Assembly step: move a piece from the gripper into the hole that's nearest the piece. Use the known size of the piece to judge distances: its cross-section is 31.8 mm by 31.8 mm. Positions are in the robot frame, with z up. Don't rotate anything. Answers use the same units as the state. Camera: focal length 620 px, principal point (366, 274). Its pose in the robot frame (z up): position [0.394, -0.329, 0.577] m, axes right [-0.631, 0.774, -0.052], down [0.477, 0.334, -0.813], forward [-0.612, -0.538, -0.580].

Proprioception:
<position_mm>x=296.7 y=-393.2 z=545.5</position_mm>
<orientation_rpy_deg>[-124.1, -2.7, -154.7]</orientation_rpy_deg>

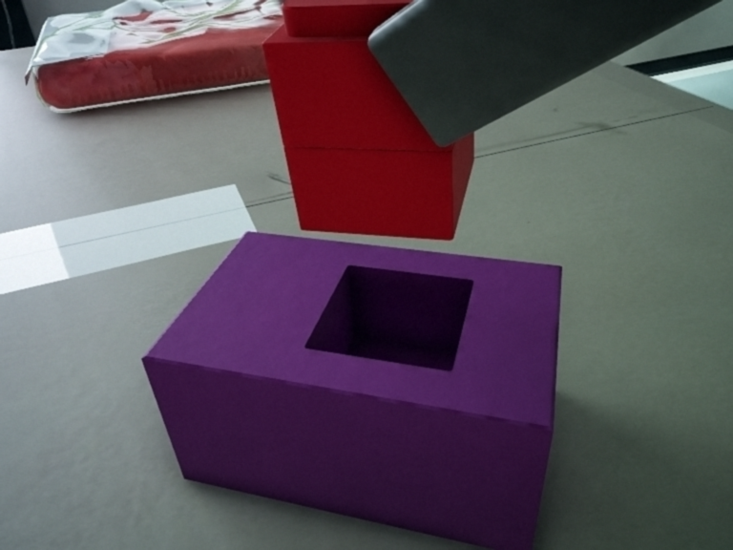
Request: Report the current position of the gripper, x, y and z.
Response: x=296.7 y=-393.2 z=545.5
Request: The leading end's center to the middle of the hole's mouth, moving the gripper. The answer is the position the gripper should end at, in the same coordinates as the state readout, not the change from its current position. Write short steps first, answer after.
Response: Now at x=296.7 y=-393.2 z=545.5
Move by x=0.2 y=-0.4 z=-33.3
x: 296.7 + 0.2 = 296.9
y: -393.2 - 0.4 = -393.6
z: 545.5 - 33.3 = 512.2
Final answer: x=296.9 y=-393.6 z=512.2
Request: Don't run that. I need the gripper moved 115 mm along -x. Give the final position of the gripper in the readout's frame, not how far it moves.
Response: x=181.7 y=-393.2 z=545.5
